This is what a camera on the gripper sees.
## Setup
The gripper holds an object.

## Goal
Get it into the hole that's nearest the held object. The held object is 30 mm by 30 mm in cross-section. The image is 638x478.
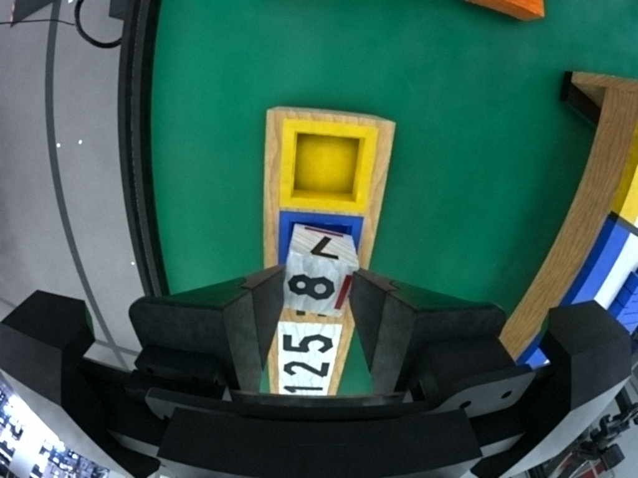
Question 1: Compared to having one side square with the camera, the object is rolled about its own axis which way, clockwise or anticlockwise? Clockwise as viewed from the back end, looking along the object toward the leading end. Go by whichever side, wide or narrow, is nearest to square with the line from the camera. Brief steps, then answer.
Across its leading end, its midline runs from [289, 248] to [343, 260]
Square to the camera, that would run from [288, 254] to [345, 254]
So it's rolled about 14° clockwise
=> Clockwise
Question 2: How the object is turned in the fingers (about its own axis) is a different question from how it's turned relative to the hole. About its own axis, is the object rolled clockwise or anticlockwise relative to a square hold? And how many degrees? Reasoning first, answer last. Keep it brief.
Across its leading end, its midline runs from [289, 248] to [343, 260]
Square in the fingers, that would run from [288, 253] to [345, 254]
So it's rolled about 12° clockwise
=> Clockwise, 12 degrees
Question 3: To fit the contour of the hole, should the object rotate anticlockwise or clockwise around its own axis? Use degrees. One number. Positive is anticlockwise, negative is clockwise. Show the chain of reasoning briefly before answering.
Across its leading end, its midline runs from [289, 248] to [343, 260]
Matched to the hole, that would run from [288, 252] to [344, 256]
So it's rolled about 9° clockwise
=> 9
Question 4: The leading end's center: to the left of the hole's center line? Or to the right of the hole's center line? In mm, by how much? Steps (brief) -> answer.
Leading end at [316, 254], hole at [318, 250]
Gap along the axis ≈ 4.8 mm
Pushed straight in, it lands at [316, 249]
Its miss has a component of 1.5 px to the left
Scale that way ≈ 1.83 px/mm
Offset = 1.5 / 1.83 = 0.8 mm
=> Left, 0.8 mm
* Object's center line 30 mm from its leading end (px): [316, 288]
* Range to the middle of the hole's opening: 15.3 cm
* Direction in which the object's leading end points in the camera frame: [-0.01, -0.45, 0.89]
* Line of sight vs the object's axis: 30 degrees
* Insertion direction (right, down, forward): [-0.03, -0.49, 0.87]
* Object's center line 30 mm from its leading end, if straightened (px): [318, 290]
